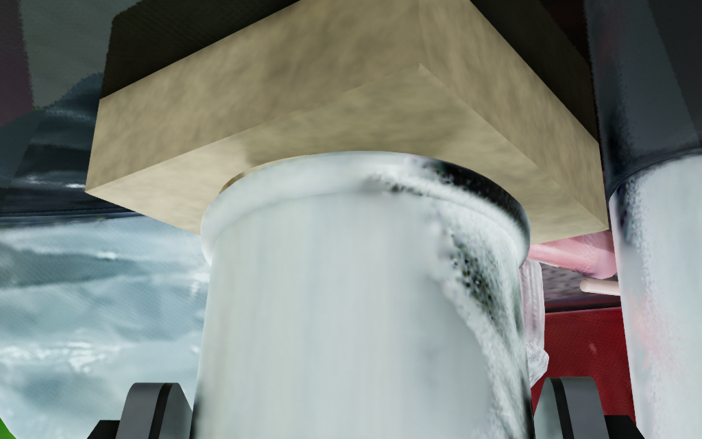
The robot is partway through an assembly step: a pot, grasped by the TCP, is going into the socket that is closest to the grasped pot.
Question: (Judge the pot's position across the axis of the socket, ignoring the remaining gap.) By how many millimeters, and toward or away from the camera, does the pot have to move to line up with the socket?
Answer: 33.1 mm away from the camera.
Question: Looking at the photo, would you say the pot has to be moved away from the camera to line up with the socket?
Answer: Yes
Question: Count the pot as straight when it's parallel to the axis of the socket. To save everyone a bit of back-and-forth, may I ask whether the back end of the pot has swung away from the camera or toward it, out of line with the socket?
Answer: Toward
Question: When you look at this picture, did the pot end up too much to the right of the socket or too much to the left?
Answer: right
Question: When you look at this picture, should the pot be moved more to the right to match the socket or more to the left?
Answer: left
